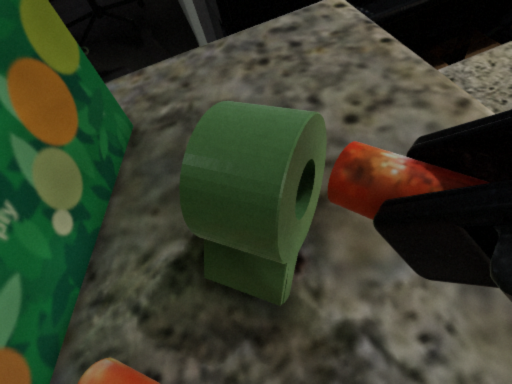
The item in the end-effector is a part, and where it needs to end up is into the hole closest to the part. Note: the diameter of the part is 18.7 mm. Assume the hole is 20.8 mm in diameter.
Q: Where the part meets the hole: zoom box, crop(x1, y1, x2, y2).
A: crop(270, 30, 480, 240)
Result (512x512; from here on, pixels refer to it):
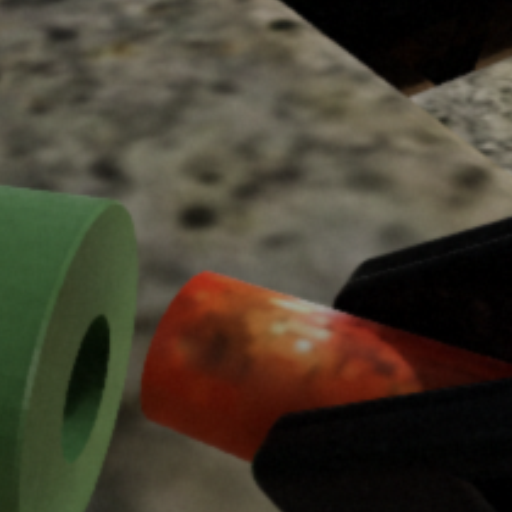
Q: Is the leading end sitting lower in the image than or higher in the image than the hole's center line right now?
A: Higher
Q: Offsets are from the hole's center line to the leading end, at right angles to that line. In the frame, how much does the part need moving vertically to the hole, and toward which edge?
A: 7.5 mm, toward the bottom edge
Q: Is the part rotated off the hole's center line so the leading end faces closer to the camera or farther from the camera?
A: Farther
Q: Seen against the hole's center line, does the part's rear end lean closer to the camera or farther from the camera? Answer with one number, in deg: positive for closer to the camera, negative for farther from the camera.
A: 14
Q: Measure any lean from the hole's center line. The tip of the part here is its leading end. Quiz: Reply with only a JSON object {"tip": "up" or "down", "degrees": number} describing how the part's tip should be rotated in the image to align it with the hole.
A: {"tip": "down", "degrees": 9}
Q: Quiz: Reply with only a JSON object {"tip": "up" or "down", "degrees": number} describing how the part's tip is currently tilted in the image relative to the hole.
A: {"tip": "up", "degrees": 9}
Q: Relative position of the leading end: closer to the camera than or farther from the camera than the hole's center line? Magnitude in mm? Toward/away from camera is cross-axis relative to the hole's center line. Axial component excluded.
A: Closer, 10.7 mm
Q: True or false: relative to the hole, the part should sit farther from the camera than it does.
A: True
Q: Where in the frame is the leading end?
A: [183, 348]
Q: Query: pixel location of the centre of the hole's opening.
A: [87, 389]
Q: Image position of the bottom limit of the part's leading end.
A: [153, 422]
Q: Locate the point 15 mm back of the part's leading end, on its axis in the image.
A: [309, 394]
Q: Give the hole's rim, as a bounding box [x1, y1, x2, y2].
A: [61, 314, 110, 463]
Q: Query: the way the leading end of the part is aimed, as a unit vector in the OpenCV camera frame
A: [-0.74, -0.36, 0.56]
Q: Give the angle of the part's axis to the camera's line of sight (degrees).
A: 69 deg
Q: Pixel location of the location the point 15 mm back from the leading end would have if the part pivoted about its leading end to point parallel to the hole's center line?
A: [319, 374]
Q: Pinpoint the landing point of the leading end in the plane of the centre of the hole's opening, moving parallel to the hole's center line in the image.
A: [79, 328]
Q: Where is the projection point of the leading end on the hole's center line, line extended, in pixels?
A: [180, 410]
